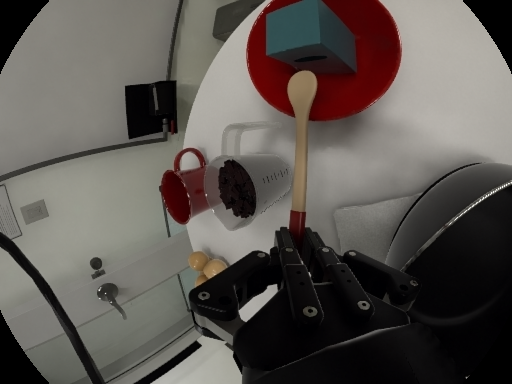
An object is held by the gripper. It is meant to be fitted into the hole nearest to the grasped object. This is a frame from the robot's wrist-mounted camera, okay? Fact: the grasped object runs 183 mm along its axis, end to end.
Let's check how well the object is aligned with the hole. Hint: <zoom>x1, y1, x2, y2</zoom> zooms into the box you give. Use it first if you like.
<zoom>210, 10, 380, 180</zoom>
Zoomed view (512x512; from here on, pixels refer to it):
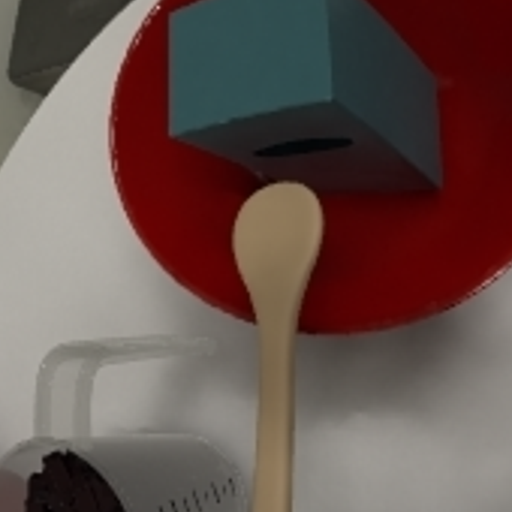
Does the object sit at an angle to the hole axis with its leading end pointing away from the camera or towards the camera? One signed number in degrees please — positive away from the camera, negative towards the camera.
+13
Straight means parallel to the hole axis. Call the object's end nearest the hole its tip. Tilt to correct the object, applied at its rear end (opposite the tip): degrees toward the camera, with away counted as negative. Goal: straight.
-13°
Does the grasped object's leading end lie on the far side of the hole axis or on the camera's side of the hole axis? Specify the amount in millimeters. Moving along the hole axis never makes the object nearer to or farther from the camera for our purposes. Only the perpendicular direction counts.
Unclear from this view: probably between 11.0 mm to the camera's side and 1.0 mm to the far side. I'd look again from closer, or from another side.
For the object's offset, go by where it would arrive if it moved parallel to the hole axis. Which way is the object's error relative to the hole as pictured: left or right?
Left
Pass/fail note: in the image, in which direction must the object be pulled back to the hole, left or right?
Right
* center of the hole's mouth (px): x=300, y=147
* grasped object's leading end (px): x=275, y=186
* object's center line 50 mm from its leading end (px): x=277, y=348
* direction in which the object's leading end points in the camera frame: [0.04, -0.99, -0.12]
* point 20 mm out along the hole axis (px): x=301, y=207
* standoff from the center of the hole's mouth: 15.1 mm
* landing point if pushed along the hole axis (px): x=274, y=139
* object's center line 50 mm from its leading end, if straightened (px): x=271, y=352
